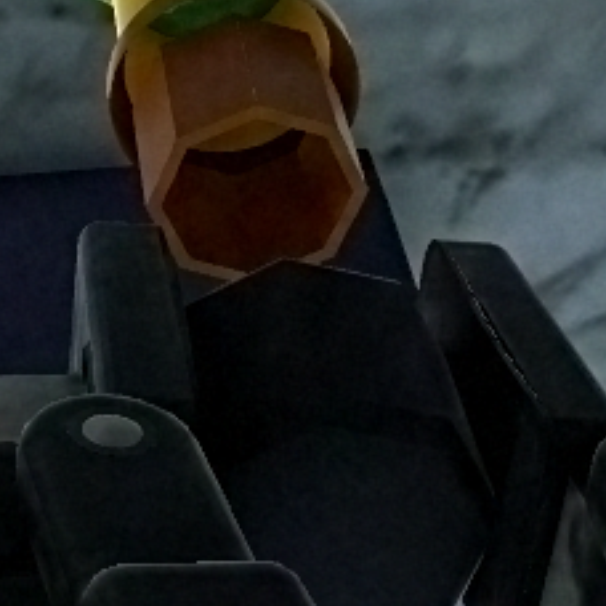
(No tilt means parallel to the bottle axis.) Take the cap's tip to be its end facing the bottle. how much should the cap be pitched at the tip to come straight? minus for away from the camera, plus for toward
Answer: +4°
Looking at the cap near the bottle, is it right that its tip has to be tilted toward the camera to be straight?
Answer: Yes
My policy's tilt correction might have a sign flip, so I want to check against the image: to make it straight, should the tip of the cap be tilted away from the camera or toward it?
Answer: The tip should be tilted toward the camera.
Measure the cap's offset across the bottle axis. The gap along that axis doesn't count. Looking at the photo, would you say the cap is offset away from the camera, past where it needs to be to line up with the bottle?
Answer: No
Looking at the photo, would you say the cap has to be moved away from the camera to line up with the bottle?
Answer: Yes
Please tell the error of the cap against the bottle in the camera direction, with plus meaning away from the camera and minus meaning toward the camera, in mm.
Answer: -1.0 mm
